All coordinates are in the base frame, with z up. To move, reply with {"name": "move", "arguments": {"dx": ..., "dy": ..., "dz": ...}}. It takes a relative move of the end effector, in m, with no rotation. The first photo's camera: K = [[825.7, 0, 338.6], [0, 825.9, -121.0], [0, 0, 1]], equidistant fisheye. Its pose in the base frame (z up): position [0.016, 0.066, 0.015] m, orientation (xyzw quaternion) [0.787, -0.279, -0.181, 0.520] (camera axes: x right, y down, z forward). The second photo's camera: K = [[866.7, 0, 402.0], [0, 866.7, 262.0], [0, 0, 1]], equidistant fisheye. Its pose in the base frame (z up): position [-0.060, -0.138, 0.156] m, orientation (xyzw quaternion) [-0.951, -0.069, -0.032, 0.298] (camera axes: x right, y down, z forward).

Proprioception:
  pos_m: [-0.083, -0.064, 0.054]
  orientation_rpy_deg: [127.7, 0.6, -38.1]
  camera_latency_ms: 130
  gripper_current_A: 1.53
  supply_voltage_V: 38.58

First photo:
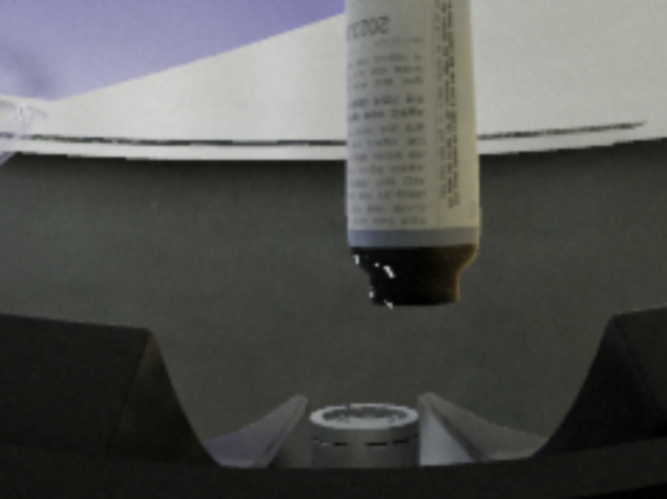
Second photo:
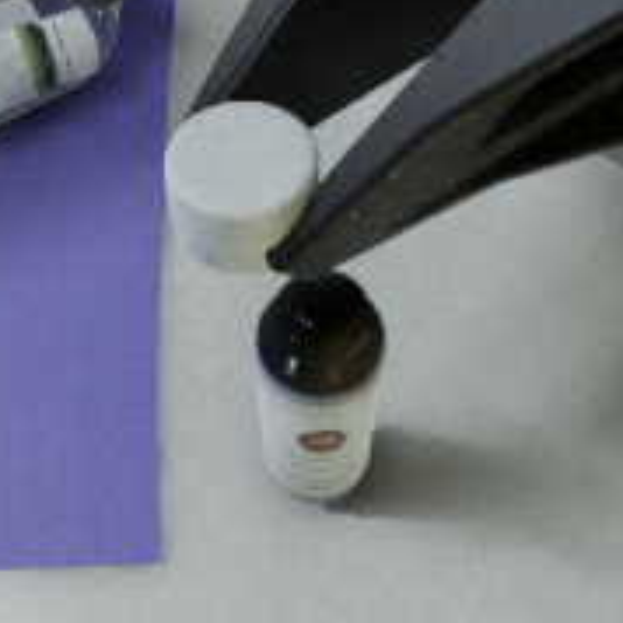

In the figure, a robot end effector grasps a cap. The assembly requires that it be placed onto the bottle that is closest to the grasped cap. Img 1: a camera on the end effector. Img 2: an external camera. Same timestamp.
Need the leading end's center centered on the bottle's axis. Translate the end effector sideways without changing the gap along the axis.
{"name": "move", "arguments": {"dx": 0.012, "dy": 0.001, "dz": 0.000}}
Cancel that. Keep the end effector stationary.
{"name": "move", "arguments": {"dx": 0.000, "dy": 0.000, "dz": 0.000}}
